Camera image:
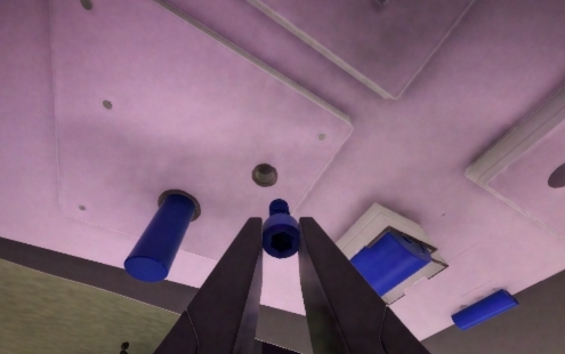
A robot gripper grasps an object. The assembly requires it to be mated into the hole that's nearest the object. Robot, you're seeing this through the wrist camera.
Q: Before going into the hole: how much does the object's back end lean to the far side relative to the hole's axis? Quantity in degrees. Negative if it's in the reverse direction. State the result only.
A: -14
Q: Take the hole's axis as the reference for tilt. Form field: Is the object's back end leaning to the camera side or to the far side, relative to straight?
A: The back end leans 14° to the camera side.
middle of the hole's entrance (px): (264, 175)
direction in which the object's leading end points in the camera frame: [-0.02, -0.41, 0.91]
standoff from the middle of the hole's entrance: 20 mm
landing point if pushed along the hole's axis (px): (277, 182)
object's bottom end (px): (278, 207)
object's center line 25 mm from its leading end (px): (280, 236)
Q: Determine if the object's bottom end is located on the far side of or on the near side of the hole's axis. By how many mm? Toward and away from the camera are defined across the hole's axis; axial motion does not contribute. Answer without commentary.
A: far side, 4 mm
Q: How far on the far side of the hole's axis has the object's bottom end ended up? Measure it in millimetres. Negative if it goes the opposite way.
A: +4
